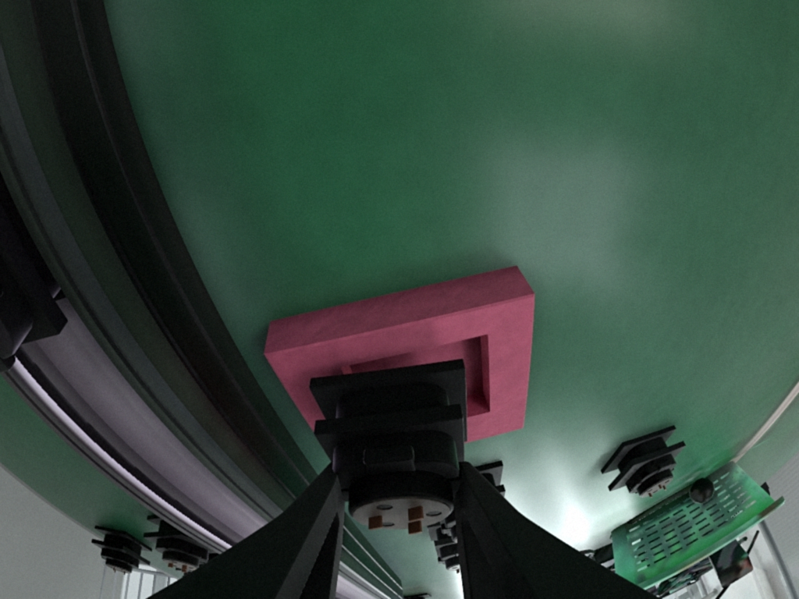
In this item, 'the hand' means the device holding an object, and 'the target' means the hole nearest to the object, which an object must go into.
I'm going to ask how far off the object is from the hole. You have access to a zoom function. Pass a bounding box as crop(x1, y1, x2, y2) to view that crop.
crop(150, 259, 490, 599)
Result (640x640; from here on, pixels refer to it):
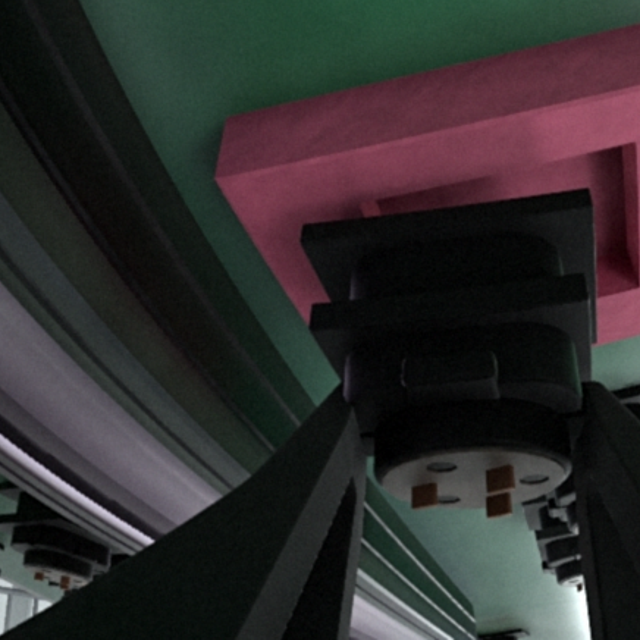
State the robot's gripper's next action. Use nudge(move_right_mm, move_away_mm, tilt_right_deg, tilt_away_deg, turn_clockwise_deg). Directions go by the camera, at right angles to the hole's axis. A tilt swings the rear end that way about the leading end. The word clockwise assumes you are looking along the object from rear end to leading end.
nudge(10.0, 4.5, 4, 0, -2)
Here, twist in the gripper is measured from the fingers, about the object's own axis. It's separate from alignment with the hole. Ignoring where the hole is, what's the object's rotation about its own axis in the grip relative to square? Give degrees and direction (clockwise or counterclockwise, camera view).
9° counterclockwise
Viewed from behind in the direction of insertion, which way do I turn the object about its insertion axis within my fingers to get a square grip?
Clockwise
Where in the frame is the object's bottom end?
(463, 283)
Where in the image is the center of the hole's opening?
(516, 252)
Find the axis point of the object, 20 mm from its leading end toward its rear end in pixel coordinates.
(468, 388)
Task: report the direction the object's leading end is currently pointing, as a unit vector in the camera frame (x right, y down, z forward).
[-0.05, -0.63, 0.78]
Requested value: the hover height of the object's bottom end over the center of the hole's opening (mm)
8.0
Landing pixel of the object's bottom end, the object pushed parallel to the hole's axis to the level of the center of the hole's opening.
(458, 247)
